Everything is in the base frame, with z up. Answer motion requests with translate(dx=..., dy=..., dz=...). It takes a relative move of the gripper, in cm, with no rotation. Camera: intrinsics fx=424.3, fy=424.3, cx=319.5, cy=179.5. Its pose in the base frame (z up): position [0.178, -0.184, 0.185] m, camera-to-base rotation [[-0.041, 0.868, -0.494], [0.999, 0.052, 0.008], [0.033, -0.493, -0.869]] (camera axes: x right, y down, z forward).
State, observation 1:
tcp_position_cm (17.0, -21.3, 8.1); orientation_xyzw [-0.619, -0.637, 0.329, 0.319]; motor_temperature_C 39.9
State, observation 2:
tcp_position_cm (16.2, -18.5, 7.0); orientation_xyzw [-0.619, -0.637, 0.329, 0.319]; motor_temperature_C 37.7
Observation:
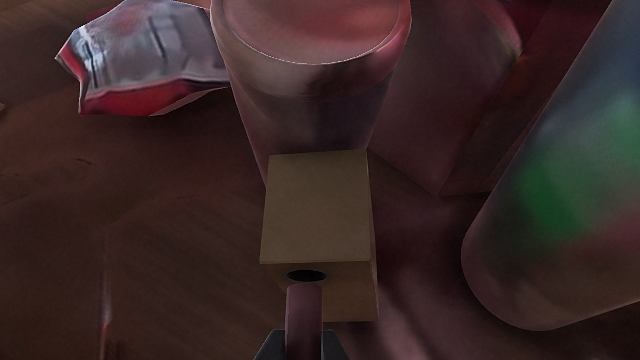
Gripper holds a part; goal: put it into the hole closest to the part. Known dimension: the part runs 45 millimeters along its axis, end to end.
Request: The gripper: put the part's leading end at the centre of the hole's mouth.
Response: translate(dx=-0.4, dy=0.0, dz=-0.2)
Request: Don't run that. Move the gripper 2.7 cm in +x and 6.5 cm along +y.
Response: translate(dx=2.7, dy=6.5, dz=0.0)
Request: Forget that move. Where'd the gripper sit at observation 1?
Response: (17.0, -21.3, 8.1)
